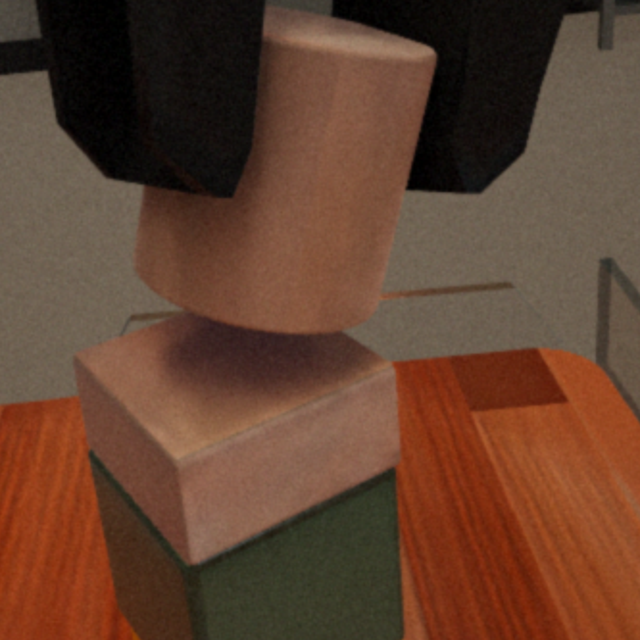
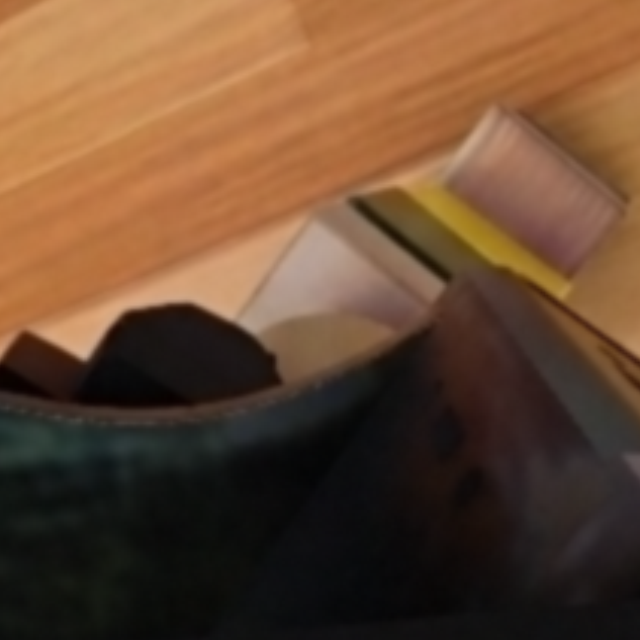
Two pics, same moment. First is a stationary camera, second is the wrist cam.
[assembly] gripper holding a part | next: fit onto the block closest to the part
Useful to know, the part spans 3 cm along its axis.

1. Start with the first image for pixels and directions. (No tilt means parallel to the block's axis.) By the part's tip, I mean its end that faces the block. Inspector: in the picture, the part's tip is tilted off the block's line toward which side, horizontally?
Left
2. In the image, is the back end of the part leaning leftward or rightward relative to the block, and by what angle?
Rightward, 15.9°
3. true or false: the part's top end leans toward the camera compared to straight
false
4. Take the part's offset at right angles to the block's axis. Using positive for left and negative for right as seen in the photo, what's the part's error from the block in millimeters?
-4.4 mm
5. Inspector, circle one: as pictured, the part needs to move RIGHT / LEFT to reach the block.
Left
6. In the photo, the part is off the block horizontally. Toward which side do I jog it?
The left side
